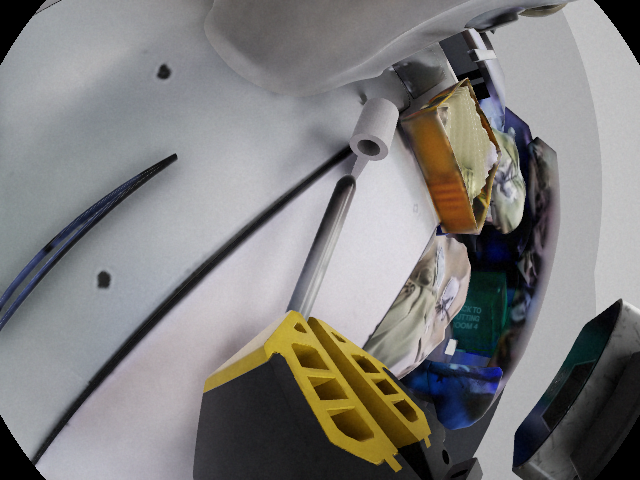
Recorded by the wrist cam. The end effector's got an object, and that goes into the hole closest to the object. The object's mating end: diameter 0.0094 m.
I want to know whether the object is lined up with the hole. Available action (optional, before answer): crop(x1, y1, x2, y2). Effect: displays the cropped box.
crop(290, 110, 410, 230)
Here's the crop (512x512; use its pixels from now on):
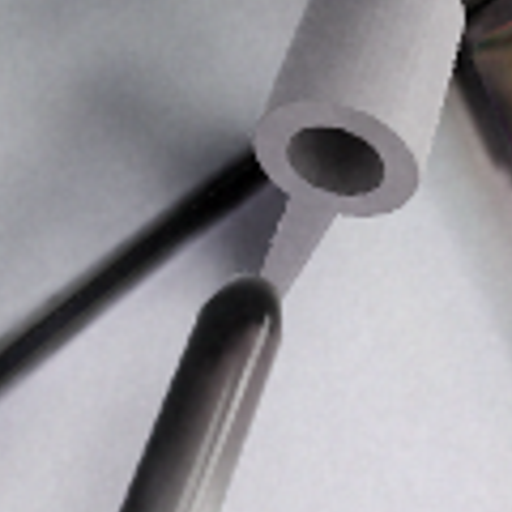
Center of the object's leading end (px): (254, 289)
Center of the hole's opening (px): (335, 162)
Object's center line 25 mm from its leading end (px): (177, 491)
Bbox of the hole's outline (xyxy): [286, 125, 385, 196]
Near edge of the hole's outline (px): (347, 130)
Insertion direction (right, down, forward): [0.34, -0.90, 0.28]
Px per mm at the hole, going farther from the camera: 5.5
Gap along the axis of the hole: 0.0178 m

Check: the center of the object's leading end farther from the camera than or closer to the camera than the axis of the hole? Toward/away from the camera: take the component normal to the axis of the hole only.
Farther

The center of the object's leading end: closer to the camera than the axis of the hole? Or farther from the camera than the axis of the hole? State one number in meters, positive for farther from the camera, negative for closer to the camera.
0.0037
